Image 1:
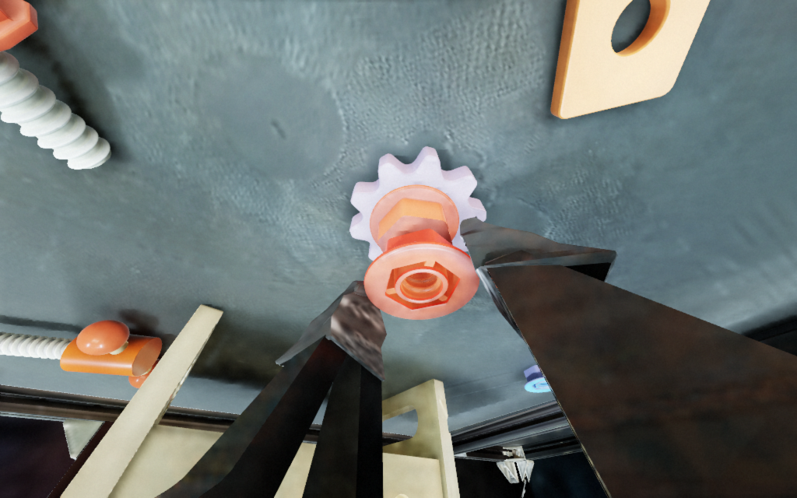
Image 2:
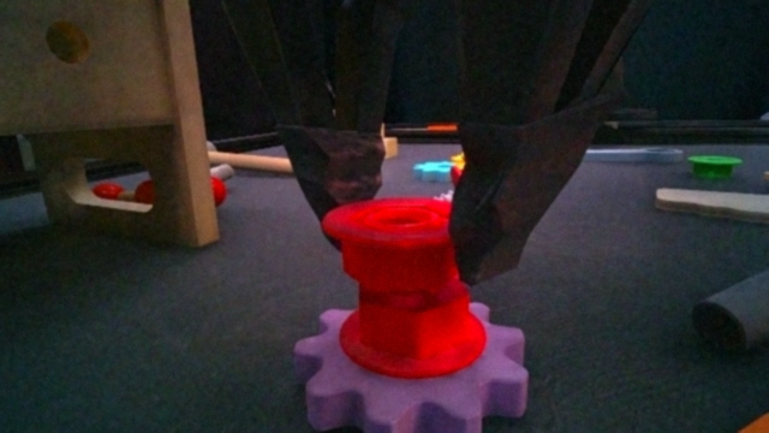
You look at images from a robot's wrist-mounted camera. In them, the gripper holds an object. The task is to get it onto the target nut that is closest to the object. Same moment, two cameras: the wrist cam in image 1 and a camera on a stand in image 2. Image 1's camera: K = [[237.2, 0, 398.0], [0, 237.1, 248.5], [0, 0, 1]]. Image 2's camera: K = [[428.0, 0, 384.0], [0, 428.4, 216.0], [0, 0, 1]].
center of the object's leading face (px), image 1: (418, 259)
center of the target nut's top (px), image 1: (416, 246)
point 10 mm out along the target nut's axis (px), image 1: (418, 266)
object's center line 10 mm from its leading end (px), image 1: (420, 281)
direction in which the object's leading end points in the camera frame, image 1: [-0.01, -0.66, 0.75]
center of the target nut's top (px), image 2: (412, 284)
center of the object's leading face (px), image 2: (402, 268)
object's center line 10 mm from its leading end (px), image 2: (402, 226)
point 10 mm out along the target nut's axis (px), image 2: (411, 243)
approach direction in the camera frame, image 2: [0.03, 0.96, 0.26]
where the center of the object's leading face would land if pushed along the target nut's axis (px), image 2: (403, 286)
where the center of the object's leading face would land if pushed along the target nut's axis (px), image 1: (417, 251)

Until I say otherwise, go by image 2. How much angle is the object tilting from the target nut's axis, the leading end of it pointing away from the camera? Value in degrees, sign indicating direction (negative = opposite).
0

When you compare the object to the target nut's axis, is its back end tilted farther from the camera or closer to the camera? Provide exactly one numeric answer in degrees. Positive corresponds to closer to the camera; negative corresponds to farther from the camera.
0

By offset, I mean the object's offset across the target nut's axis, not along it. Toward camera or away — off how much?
1.2 mm toward the camera.

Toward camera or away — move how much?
1.2 mm away from the camera.

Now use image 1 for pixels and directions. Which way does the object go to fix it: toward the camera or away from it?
Toward the camera, 2.4 mm.

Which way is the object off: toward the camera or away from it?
Away from the camera, 2.4 mm.
